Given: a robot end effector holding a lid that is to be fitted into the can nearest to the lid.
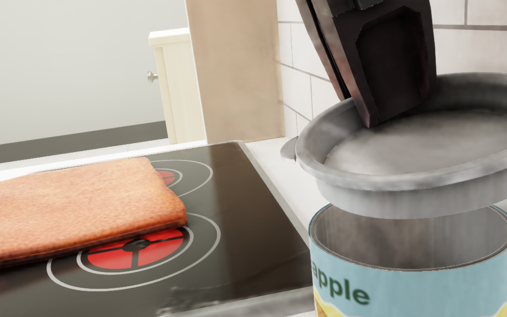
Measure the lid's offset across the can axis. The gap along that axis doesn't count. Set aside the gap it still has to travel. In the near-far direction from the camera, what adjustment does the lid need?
Move it farther from the camera.
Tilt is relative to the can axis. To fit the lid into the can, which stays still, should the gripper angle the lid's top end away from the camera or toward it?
Angle the top end 9 degrees away from the camera.
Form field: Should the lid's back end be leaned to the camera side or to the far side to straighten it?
The back end should be leaned 9° to the far side.
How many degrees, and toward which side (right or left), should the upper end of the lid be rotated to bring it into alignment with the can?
8° to the right
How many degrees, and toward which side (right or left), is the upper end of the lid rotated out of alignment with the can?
8° to the left
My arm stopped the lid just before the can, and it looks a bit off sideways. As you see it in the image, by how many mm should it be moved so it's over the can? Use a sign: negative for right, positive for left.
+5.8 mm
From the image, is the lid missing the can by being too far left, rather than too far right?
No
